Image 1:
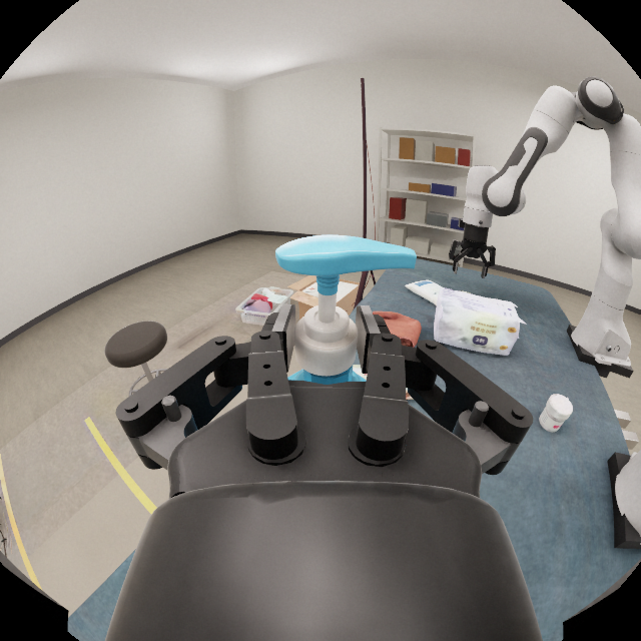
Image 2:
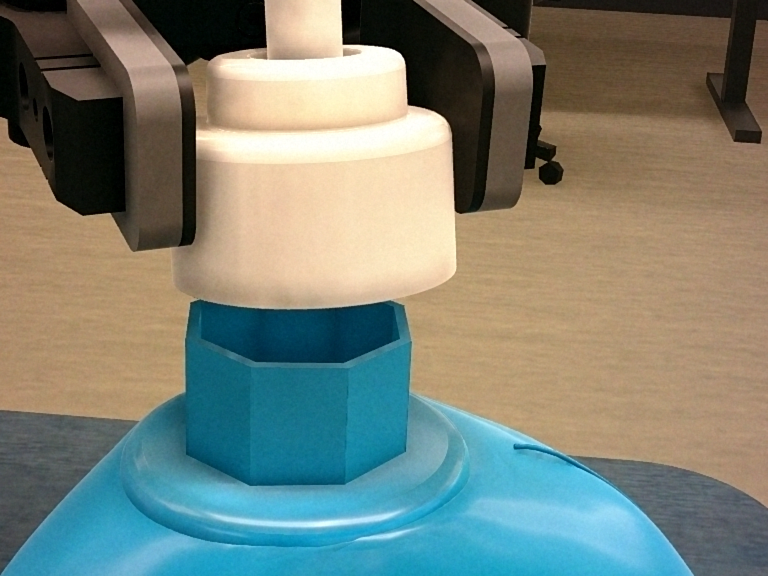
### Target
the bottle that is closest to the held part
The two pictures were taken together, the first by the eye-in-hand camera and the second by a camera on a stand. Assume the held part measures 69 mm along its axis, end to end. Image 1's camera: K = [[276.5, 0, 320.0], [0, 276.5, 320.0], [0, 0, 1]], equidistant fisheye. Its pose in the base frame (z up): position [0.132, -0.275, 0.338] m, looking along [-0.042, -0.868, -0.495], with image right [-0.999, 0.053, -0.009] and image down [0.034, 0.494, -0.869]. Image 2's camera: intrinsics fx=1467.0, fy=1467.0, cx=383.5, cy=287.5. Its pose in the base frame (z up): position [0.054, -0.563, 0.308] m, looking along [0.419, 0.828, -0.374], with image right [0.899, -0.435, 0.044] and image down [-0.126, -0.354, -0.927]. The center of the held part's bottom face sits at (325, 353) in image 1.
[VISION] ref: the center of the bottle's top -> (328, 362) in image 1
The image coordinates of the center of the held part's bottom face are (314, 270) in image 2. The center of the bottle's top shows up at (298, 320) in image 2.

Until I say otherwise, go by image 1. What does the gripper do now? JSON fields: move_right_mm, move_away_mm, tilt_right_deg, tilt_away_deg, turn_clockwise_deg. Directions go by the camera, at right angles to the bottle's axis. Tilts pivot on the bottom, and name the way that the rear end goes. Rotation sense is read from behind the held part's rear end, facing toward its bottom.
{"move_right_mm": 1.8, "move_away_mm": -0.6, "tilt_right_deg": -1, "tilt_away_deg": 8, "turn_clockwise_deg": 0}
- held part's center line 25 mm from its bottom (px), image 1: (326, 319)
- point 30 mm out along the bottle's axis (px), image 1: (328, 319)
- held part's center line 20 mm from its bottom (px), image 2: (307, 111)
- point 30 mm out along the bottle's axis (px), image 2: (304, 90)
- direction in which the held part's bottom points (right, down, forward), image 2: [0.03, 0.97, 0.26]
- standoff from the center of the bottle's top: 6.9 mm
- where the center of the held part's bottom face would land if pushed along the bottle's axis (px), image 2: (313, 321)
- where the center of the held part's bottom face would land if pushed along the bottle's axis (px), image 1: (325, 362)

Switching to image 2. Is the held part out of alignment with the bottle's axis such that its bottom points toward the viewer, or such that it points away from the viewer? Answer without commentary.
toward

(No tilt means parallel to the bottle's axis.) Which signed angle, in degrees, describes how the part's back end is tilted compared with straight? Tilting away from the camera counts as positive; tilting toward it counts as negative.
+7°
